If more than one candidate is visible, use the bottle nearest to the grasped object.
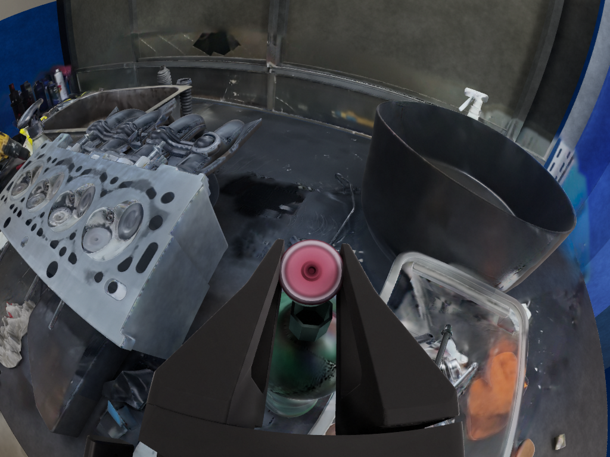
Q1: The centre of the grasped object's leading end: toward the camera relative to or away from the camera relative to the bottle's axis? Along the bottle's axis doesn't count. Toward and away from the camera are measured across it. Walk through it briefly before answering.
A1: Lower end at [310, 278], bottle at [312, 309]
Gap along the axis ≈ 10.8 mm
Pushed straight on, it lands at [307, 290]
Its miss has a component of 17.0 px away from the camera
Scale that way ≈ 1.83 px/mm
Offset = 17.0 / 1.83 = 9.3 mm
So: away

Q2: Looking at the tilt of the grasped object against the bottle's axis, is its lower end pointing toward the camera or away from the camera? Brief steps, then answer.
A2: Lower end at [310, 278]
20 mm back along its center line: [311, 270]
If it were straight, that would be at [315, 249]
The difference has a component of 18.2 px toward the camera
At about 2.06 px/mm, that's 18.2 / 2.06 = 8.8 mm
Its upper end leans asin(8.8 / 20) = 26° that way, so its lower end points away from the camera
So: away

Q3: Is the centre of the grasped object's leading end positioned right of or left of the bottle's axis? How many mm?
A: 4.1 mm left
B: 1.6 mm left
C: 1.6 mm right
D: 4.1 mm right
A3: A

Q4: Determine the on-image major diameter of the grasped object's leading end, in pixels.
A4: 57 px

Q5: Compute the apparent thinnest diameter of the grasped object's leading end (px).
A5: 56 px
